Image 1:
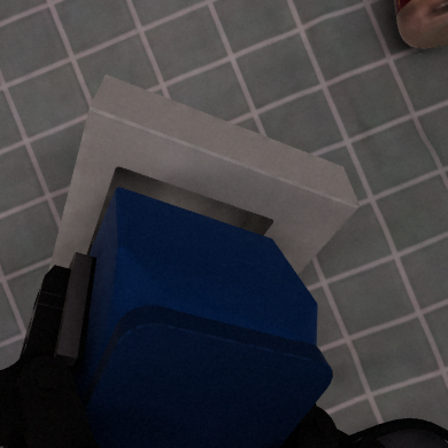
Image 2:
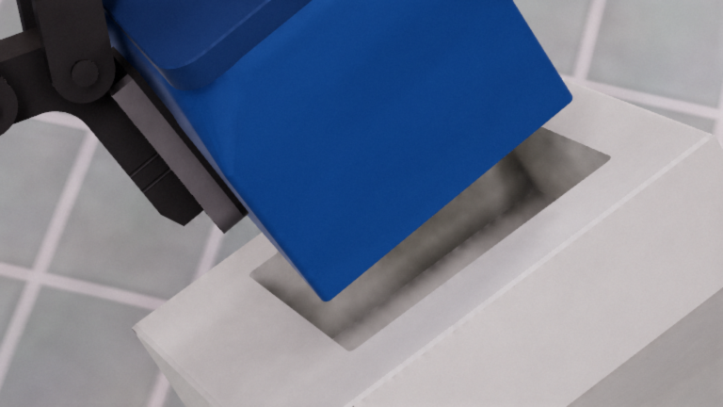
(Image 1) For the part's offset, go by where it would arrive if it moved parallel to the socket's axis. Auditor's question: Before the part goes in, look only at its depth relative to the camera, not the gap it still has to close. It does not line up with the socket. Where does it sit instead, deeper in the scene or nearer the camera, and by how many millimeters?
Nearer the camera, 4.6 mm
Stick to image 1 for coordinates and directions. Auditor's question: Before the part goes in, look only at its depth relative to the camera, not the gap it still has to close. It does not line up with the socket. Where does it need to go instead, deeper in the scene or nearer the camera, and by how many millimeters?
Deeper in the scene, 4.6 mm
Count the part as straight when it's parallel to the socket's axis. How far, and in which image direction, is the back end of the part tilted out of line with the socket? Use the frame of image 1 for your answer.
10.6° to the right
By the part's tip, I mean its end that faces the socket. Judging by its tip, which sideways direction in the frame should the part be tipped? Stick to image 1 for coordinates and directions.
Right
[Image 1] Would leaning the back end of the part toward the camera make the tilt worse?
Yes
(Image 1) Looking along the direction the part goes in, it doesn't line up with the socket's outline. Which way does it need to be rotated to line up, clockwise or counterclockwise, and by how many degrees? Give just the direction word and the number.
counterclockwise 3.7
